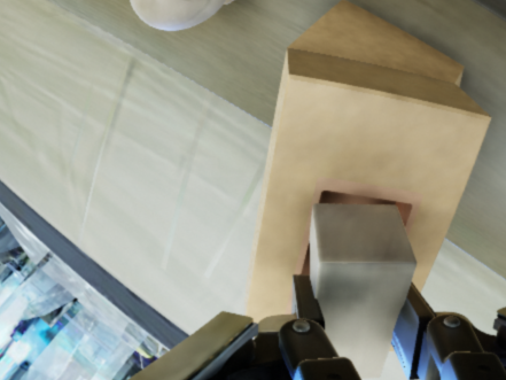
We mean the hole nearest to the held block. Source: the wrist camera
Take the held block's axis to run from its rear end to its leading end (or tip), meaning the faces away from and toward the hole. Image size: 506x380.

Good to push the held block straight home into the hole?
Not yet. Tilt the held block's rear end 5° toward the camera, pivoting on its leading end. Twist it 8° clockwise, as seen from its rear end. Shift the held block 5 mm away from the camera. Then slide it straight in.
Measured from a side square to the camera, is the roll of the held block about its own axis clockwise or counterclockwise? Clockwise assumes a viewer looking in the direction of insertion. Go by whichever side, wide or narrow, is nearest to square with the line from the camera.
clockwise
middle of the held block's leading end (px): (344, 269)
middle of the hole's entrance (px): (346, 269)
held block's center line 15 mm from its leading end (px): (349, 299)
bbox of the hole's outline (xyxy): [288, 189, 413, 331]
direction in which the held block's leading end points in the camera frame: [-0.05, -0.62, 0.78]
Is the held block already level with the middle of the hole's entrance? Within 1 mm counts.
no
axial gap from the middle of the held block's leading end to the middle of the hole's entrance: 6 mm
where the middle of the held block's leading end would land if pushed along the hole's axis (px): (342, 259)
